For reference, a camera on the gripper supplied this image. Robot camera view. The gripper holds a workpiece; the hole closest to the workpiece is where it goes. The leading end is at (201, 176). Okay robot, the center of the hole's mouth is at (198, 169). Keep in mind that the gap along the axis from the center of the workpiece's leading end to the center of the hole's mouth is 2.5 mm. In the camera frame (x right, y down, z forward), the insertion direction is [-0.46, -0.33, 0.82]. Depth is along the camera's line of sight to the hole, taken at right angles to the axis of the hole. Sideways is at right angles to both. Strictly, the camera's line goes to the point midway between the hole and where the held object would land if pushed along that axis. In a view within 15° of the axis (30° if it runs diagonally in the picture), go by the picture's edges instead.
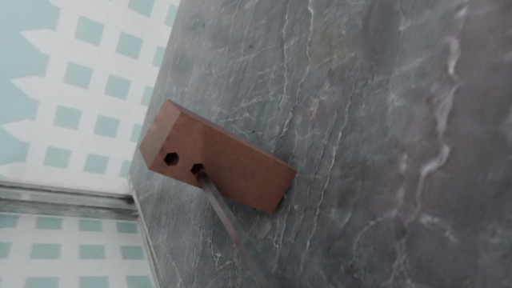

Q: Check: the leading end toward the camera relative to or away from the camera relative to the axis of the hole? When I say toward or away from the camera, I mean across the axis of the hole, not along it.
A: Away
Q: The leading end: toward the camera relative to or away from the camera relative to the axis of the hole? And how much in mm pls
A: Away, 2.3 mm
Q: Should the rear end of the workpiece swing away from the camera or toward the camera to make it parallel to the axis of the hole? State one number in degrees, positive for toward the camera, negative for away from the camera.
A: 7
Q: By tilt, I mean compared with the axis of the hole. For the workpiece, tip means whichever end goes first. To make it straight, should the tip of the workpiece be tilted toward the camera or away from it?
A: The tip should be tilted 7° away from the camera.
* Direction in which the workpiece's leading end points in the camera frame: [-0.47, -0.46, 0.76]
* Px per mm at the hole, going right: 2.5
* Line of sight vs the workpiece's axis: 39°
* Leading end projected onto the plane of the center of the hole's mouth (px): (200, 174)
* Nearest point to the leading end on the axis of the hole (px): (199, 172)
